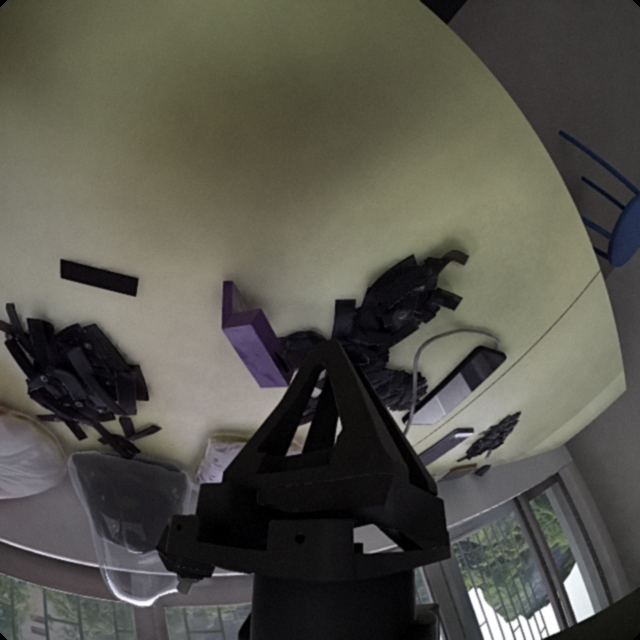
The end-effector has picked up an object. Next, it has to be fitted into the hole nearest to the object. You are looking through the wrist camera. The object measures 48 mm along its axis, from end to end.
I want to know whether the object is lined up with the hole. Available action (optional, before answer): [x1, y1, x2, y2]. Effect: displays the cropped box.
[260, 260, 420, 420]
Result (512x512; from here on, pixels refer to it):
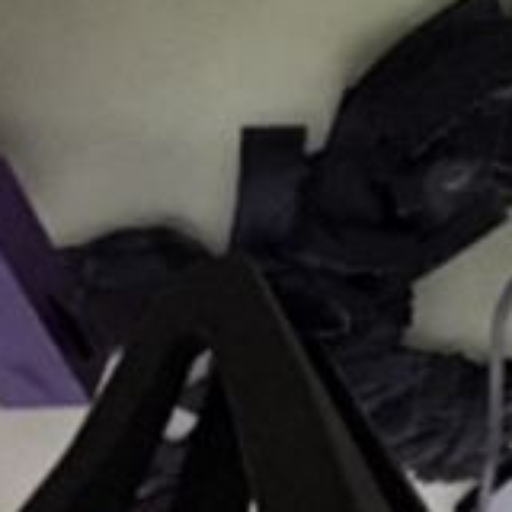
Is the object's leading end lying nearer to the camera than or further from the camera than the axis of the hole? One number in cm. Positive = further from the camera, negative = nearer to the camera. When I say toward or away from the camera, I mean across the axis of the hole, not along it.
0.05
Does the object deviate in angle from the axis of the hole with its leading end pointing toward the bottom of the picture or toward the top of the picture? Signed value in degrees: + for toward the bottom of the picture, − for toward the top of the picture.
0
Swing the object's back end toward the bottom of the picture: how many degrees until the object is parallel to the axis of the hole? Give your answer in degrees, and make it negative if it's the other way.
0
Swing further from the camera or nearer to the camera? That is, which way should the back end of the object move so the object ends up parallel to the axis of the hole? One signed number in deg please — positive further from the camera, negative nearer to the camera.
10
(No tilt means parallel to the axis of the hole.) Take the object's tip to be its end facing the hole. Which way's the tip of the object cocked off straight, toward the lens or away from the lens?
Away
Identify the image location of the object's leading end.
(86, 323)
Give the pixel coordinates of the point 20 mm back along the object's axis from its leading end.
(179, 316)
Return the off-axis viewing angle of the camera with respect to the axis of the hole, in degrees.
59
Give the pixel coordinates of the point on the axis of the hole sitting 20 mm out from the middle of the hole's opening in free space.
(172, 316)
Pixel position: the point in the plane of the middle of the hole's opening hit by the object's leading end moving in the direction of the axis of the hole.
(72, 324)
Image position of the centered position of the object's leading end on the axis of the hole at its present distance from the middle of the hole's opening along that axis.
(84, 323)
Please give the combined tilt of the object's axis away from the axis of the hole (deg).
10
